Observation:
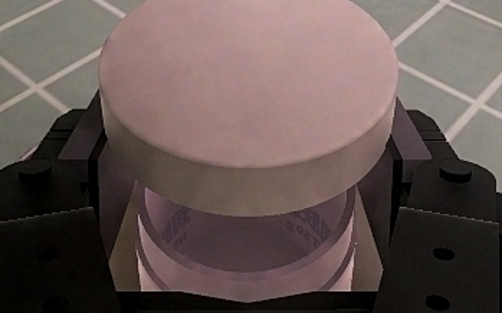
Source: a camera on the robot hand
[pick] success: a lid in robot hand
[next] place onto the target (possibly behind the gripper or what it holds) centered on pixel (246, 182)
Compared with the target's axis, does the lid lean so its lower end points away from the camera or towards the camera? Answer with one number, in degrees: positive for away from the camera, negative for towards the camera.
0

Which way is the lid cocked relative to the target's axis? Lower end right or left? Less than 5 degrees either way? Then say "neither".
neither

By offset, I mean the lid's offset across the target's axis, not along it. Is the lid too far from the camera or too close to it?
Too close to the camera, by 3.2 mm.

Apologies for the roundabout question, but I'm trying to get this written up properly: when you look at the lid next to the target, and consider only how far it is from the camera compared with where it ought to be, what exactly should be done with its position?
Move it farther from the camera
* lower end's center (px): x=248, y=101
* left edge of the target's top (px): x=135, y=182
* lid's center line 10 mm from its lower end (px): x=249, y=59
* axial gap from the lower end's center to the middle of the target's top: 0.0253 m
